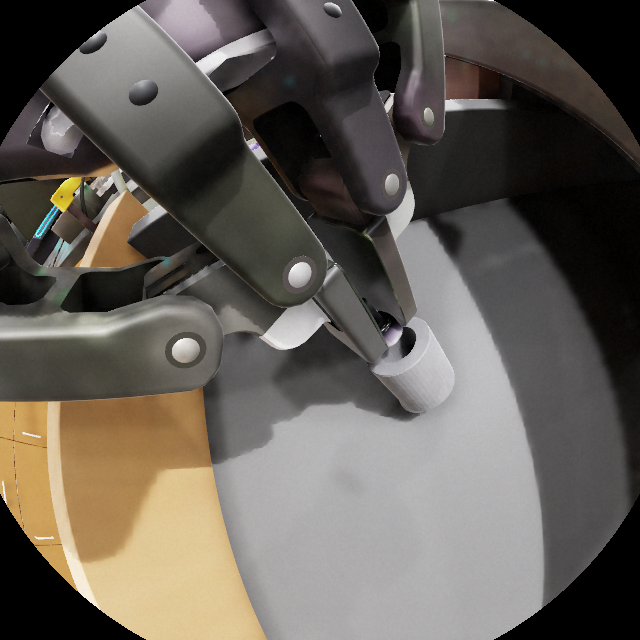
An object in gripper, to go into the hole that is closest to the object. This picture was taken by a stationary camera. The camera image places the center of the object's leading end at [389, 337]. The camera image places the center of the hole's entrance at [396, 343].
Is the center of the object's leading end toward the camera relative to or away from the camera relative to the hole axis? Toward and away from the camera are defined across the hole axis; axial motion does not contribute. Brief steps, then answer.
Leading end at [389, 337], hole at [396, 343]
Gap along the axis ≈ 2.5 mm
Pushed straight in, it lands at [393, 341]
Its miss has a component of 3.6 px away from the camera
Scale that way ≈ 1.98 px/mm
Offset = 3.6 / 1.98 = 1.8 mm
Final answer: Away

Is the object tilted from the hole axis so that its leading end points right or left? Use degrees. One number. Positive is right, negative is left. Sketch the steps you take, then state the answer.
Leading end at [389, 337]
10 mm back along its center line: [371, 317]
If it were straight, that would be at [373, 316]
The difference has a component of 2.0 px left
At about 3.3 px/mm, that's 2.0 / 3.3 = 0.6 mm
Its back end leans asin(0.6 / 10) = 3° that way, so its leading end points right
Final answer: 3

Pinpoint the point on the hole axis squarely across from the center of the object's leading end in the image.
[392, 339]
